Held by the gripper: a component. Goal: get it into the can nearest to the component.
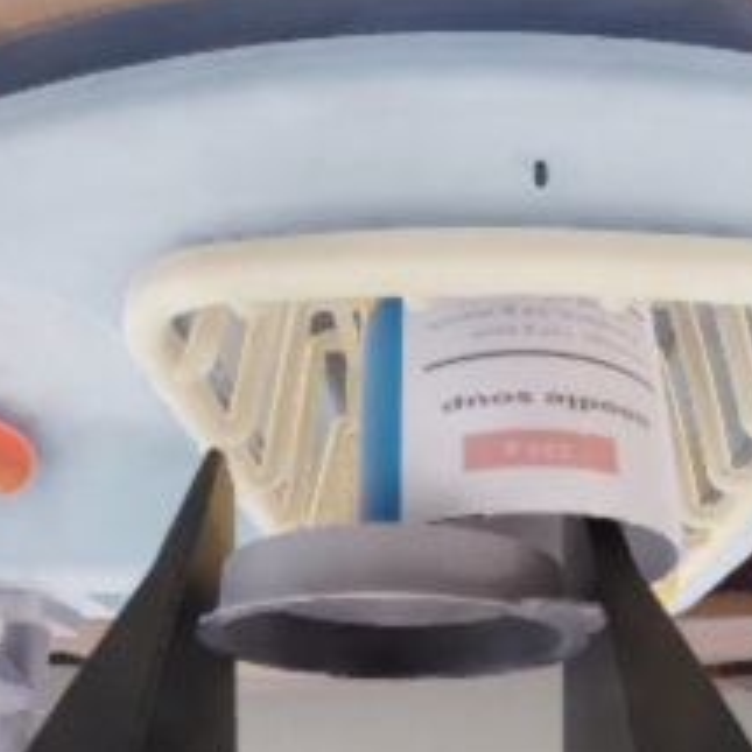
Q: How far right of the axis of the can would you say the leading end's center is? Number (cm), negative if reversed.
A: -2.26
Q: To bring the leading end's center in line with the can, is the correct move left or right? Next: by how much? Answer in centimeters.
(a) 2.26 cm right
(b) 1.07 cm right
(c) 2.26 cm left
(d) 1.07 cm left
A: a
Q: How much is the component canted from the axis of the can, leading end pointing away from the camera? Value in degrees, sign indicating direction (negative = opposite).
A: 0
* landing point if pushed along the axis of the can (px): [394, 557]
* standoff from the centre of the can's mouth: 0.47 cm
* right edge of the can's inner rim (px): [674, 569]
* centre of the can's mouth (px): [518, 570]
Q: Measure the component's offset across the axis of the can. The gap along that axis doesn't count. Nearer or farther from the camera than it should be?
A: nearer
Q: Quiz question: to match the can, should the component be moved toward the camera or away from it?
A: Away from it
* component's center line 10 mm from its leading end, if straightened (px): [392, 639]
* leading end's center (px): [393, 582]
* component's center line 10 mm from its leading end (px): [392, 639]
